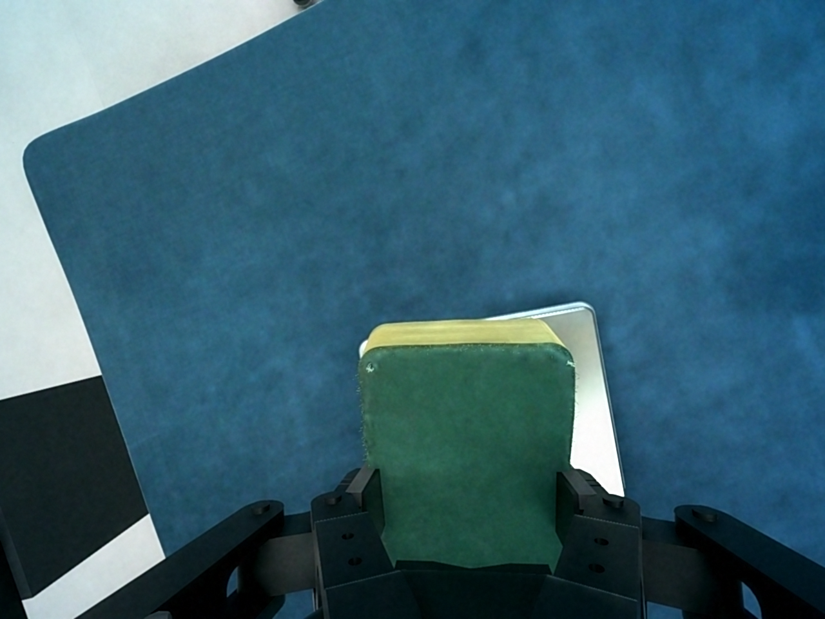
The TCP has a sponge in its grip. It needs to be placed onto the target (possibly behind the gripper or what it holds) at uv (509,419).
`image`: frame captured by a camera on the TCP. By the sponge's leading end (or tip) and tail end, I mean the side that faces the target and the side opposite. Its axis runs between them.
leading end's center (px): [462, 447]
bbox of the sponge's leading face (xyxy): [366, 315, 552, 561]
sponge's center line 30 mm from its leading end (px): [462, 500]
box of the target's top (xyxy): [396, 303, 629, 524]
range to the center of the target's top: 20.4 cm
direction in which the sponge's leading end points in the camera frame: [0.13, -0.23, 0.96]
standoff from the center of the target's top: 38.7 mm
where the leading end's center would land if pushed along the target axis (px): [462, 415]
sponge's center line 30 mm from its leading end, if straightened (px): [461, 486]
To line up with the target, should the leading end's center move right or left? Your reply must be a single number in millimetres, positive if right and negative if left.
22.8
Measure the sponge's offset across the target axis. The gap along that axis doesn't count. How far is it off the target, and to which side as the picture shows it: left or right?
22.8 mm to the left
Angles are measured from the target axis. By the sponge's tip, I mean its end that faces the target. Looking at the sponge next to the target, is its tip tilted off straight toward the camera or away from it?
Its tip is tilted off toward the camera.
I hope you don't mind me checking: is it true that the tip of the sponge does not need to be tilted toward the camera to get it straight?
Yes
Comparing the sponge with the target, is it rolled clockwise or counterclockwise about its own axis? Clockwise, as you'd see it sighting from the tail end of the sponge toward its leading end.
clockwise
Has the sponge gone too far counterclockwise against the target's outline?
No
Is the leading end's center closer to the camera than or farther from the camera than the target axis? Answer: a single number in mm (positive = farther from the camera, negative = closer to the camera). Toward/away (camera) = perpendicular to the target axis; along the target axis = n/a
-4.6
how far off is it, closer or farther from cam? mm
closer, 4.6 mm
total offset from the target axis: 23.3 mm
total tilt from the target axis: 10°
